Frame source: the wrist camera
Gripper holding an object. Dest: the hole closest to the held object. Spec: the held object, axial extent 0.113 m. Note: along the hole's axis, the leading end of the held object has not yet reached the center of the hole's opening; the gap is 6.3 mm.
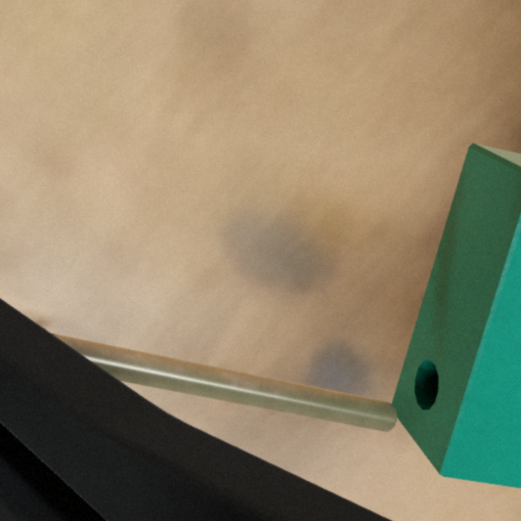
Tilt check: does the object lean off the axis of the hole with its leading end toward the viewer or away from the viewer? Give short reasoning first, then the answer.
If it were straight, the object would be seen about 64° from end-on
It's seen about 54° from end-on
Its rear end leans 64 - 54 = 10° toward the viewer, so its leading end points away from the viewer
So: Away
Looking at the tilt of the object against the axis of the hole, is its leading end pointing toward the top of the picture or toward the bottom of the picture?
Down
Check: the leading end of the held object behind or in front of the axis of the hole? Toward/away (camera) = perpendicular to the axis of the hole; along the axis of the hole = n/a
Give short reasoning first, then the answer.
Leading end at x=389, y=417, hole at x=426, y=384
Gap along the axis ≈ 6.3 mm
Pushed straight in, it lands at x=430, y=424
Its miss has a component of 7.7 px toward the viewer
Scale that way ≈ 3.46 px/mm
Offset = 7.7 / 3.46 = 2.2 mm
So: In front
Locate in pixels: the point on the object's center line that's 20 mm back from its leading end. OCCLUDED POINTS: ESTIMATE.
x=266, y=392
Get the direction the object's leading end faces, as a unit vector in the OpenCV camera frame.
[0.89, 0.28, 0.35]
